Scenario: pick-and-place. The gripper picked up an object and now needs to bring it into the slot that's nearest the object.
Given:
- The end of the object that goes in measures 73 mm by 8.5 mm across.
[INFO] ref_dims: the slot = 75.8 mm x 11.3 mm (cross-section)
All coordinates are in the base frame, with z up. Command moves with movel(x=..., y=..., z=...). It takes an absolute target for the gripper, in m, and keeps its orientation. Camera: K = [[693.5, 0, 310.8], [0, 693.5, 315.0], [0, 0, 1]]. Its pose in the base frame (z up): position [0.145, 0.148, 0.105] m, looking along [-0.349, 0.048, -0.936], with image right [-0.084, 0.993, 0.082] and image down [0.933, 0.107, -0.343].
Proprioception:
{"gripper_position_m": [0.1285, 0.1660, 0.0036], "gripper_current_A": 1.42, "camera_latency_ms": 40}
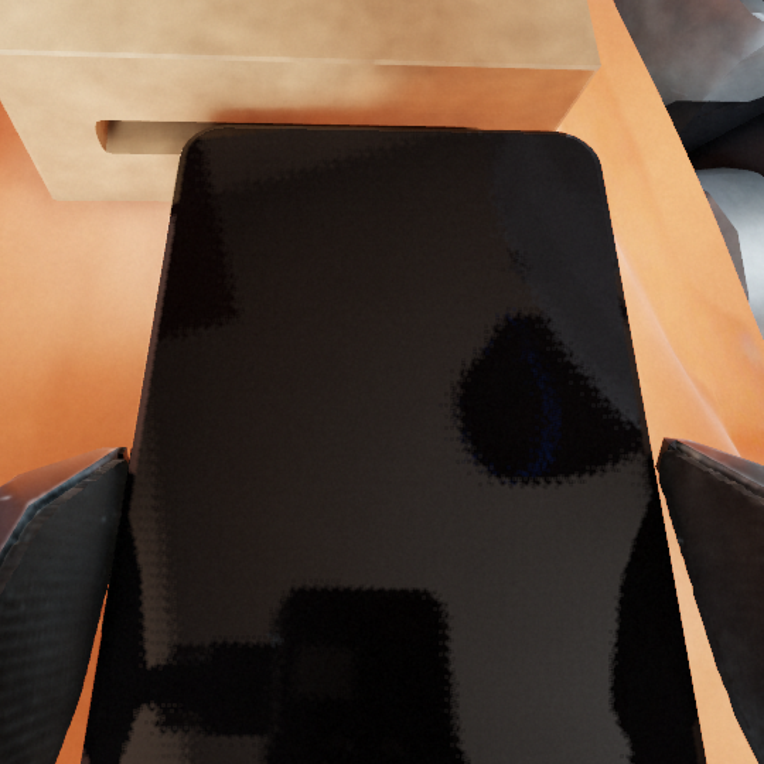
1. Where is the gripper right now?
[0.1285, 0.1660, 0.0036]
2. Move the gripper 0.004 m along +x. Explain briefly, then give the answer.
Now at [0.1285, 0.1660, 0.0036]
Move by [0.0040, 0.0000, 0.0000]
x: 0.1285 + 0.0040 = 0.1325
y: 0.1660 + 0.0000 = 0.1660
z: 0.0036 + 0.0000 = 0.0036
Answer: movel(x=0.1325, y=0.1660, z=0.0036)
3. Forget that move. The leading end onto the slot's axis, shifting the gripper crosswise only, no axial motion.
movel(x=0.1304, y=0.1500, z=-0.0093)
